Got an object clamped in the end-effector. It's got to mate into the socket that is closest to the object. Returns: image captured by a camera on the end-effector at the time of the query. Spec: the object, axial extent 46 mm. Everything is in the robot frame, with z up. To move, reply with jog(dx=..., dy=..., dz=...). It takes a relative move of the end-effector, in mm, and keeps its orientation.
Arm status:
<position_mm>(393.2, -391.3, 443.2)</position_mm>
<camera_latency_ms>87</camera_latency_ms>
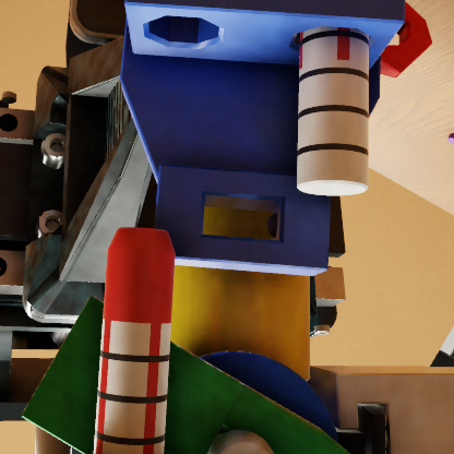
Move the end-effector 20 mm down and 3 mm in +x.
jog(dx=3.0, dy=0.0, dz=-20.0)
